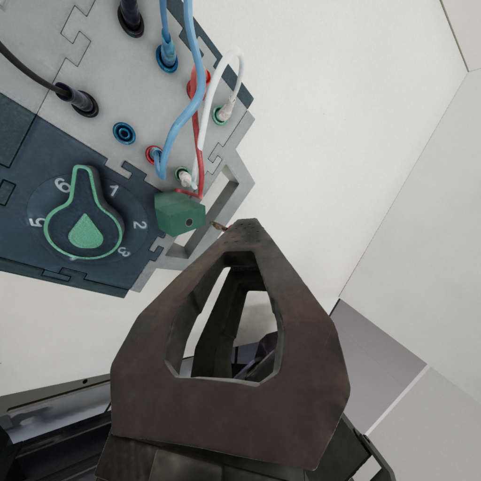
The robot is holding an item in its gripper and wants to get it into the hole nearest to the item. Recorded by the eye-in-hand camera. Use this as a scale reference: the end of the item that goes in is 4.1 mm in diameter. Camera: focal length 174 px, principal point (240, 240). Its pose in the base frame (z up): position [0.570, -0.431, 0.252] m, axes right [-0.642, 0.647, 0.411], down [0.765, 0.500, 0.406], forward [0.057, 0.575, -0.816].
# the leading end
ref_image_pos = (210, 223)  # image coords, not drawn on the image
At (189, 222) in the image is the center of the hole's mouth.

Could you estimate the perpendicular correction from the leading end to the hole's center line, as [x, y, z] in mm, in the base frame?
[6.2, -8.1, 5.0]

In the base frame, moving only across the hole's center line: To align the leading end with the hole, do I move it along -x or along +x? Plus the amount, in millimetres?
+x, 6.2 mm

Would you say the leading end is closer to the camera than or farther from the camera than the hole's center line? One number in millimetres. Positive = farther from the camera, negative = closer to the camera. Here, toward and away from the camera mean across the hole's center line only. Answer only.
9.8

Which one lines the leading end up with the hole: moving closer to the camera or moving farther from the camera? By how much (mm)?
Closer, 9.8 mm

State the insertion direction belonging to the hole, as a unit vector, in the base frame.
[0.24, -0.37, -0.90]
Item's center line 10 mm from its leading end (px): (221, 228)
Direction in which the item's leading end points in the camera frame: [-0.76, -0.37, 0.54]
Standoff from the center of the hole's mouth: 7.3 mm
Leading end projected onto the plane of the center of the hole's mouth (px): (203, 219)
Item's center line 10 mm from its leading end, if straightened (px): (221, 227)
